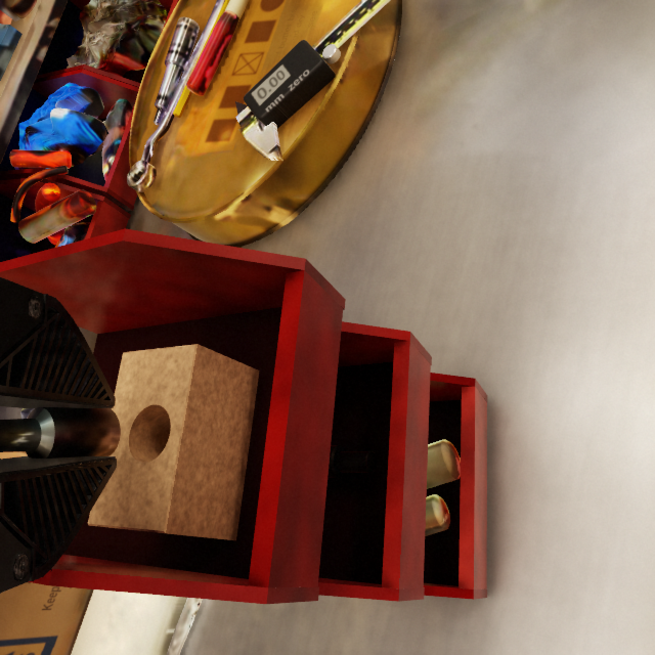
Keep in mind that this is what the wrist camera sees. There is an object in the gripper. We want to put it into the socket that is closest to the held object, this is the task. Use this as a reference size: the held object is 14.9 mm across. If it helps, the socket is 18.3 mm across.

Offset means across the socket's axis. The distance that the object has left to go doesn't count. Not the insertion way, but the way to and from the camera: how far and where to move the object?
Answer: 5.4 mm closer to the camera
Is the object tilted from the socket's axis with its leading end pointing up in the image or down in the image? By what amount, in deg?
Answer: Up, 13 degrees
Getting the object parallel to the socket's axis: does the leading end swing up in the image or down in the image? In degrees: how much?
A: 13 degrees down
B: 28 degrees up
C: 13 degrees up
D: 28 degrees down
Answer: A
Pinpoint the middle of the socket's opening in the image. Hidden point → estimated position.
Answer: [149, 433]
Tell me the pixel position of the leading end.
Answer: [104, 432]
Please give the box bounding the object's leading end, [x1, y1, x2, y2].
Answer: [88, 407, 120, 457]
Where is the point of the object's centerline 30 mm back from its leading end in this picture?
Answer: [9, 435]
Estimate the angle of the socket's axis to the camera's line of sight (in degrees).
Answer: 49 degrees
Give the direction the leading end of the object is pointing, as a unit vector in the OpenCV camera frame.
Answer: [0.56, 0.10, 0.82]
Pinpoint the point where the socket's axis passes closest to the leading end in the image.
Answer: [118, 425]
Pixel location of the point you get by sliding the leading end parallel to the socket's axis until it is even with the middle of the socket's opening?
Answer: [135, 440]
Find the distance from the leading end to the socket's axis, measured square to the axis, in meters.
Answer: 0.0062 m
